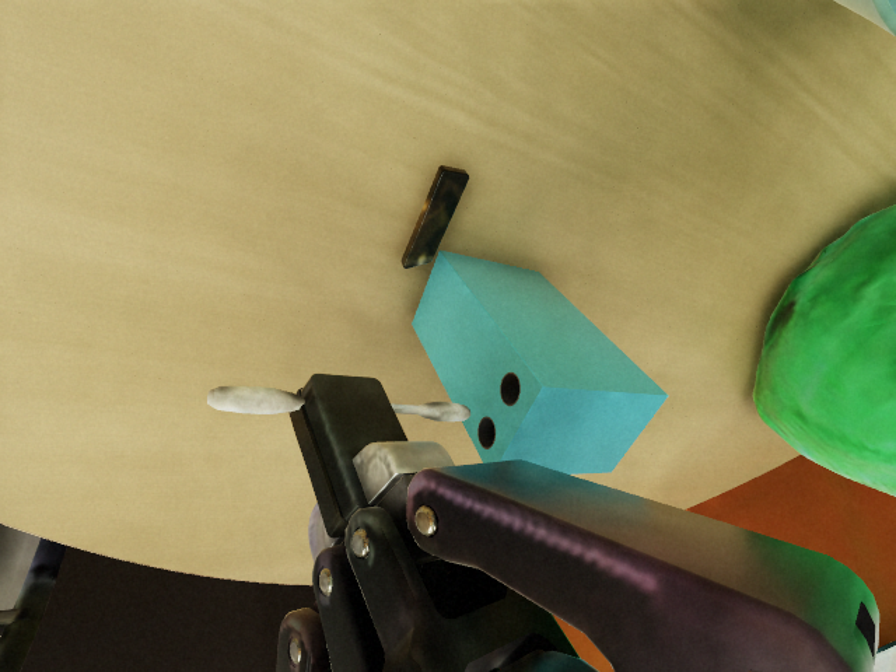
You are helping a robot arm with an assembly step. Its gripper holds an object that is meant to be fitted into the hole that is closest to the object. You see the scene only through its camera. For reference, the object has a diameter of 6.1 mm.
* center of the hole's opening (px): (486, 432)
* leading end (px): (468, 413)
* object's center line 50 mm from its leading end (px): (336, 405)
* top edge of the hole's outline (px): (486, 417)
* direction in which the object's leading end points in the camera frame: [0.72, 0.16, 0.68]
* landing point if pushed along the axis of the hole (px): (483, 413)
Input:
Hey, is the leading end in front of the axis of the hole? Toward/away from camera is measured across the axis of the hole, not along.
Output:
no
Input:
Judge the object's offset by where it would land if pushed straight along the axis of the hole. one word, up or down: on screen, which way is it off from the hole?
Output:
up
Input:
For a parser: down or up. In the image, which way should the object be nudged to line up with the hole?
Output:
down
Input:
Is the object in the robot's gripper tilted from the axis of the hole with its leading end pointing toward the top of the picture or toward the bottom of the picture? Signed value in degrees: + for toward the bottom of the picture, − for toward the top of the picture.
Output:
1
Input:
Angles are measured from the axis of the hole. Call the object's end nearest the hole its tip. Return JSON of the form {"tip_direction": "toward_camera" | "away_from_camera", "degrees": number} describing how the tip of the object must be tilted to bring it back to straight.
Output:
{"tip_direction": "toward_camera", "degrees": 15}
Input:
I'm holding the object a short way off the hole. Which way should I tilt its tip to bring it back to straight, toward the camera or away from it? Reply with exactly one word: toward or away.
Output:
toward
